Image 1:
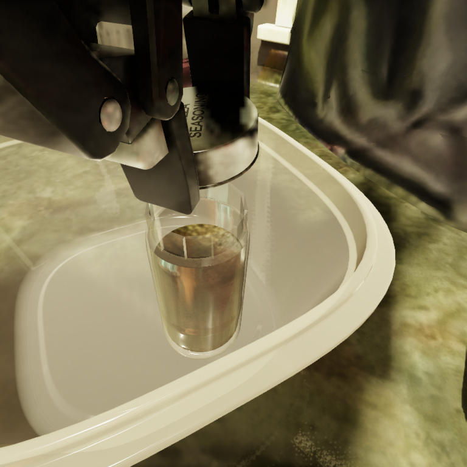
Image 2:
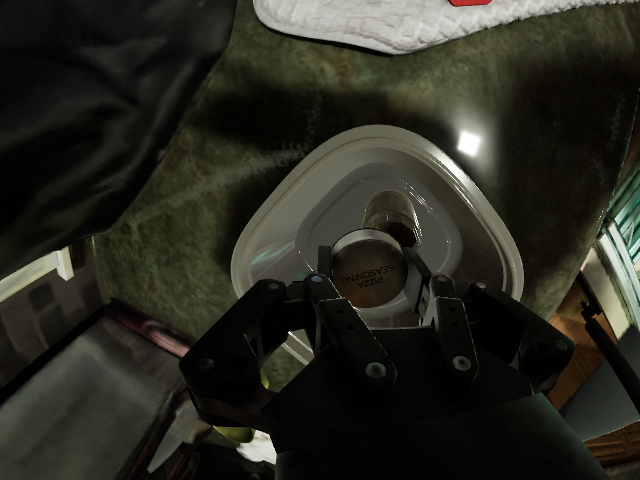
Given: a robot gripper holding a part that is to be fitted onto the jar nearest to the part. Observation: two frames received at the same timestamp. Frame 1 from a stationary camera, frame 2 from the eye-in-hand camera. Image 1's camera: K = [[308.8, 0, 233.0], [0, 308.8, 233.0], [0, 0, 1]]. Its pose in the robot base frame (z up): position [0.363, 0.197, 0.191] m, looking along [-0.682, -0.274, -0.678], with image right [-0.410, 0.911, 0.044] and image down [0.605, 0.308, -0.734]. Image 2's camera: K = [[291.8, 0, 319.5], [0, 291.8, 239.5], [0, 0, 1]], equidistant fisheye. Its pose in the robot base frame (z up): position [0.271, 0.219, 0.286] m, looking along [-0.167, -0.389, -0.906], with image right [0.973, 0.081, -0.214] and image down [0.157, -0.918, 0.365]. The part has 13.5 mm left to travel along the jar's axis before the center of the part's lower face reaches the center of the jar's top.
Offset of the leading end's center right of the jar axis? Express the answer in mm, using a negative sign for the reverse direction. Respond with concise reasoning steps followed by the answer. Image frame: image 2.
Leading end at [366, 263], jar at [390, 248]
Gap along the axis ≈ 13.5 mm
Pushed straight on, it lands at [367, 253]
Its miss has a component of 22.0 px left
Scale that way ≈ 1.63 px/mm
Offset = 22.0 / 1.63 = 13.5 mm
Answer: -13.5
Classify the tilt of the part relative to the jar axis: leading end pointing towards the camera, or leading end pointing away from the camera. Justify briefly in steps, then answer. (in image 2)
Leading end at [366, 263]
10 mm back along its center line: [367, 272]
If it were straight, that would be at [364, 271]
The difference has a component of 0.9 px away from the camera
At about 1.63 px/mm, that's 0.9 / 1.63 = 0.6 mm
Its rear end leans asin(0.6 / 10) = 3° that way, so its leading end points towards the camera
Answer: Towards
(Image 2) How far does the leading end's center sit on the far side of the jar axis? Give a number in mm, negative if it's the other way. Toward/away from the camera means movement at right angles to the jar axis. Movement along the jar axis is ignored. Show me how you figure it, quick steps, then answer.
Image 2: leading end at [366, 263], jar at [390, 248]
Image 1: leading end at [199, 151], jar at [197, 203]
Let g be the gap along the axis, d the offset away from image 2's camera, and s the offset to the right in image 2
s ≈ -13.5 mm
In image 2 it looks 8.3 mm out along the axis: 0.39 g + 0.92 d + 0.09 s = 8.3
In image 1 it looks 19.3 mm out along the axis: 0.8 g + 0.26 d - 0.55 s = 19.3
Solving: g = 13.3 mm, d = 4.7 mm
Answer: 4.7
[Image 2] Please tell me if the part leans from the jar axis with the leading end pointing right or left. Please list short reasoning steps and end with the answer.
Leading end at [366, 263]
10 mm back along its center line: [367, 272]
If it were straight, that would be at [364, 271]
The difference has a component of 2.9 px right
At about 1.83 px/mm, that's 2.9 / 1.83 = 1.6 mm
Its rear end leans asin(1.6 / 10) = 9° that way, so its leading end points left
Answer: Left
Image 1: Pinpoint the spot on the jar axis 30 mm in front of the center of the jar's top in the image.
[193, 123]
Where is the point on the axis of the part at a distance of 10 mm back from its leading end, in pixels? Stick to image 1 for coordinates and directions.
[195, 126]
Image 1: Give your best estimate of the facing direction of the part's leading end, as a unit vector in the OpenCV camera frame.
[0.06, 0.64, 0.77]
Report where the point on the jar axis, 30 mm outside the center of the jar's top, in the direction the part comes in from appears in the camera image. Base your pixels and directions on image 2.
[390, 271]
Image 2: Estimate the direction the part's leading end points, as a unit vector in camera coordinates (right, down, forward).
[0.06, -0.42, 0.91]
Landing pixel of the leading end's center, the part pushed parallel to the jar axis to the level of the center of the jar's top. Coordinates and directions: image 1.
[200, 181]
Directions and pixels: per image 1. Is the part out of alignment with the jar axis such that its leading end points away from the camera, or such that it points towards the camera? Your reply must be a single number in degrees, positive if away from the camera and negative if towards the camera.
7
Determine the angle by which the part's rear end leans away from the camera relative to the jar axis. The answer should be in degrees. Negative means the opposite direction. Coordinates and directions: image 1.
-7
